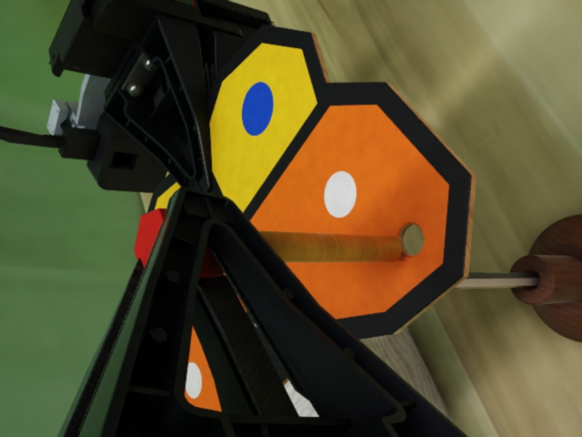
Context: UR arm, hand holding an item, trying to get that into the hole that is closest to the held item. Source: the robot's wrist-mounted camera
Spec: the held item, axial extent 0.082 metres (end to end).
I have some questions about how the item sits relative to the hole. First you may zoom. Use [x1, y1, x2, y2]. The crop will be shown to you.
[320, 190, 460, 330]
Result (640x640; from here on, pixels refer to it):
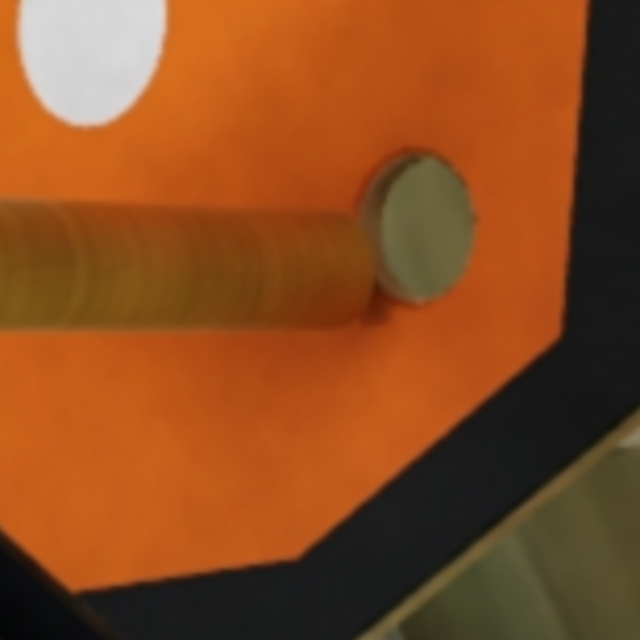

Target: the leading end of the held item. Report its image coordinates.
(343, 270)

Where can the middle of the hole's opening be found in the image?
(411, 228)

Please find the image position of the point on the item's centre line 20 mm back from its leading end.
(131, 266)

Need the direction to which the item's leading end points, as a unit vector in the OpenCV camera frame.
[0.77, 0.04, 0.64]

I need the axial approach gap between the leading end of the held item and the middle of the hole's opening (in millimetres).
2

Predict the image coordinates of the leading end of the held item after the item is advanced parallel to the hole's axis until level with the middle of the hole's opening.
(367, 271)

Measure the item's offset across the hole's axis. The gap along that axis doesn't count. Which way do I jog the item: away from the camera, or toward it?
toward

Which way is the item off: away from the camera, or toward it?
away

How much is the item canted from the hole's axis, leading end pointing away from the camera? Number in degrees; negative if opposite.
0

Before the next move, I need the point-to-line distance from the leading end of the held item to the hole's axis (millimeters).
5
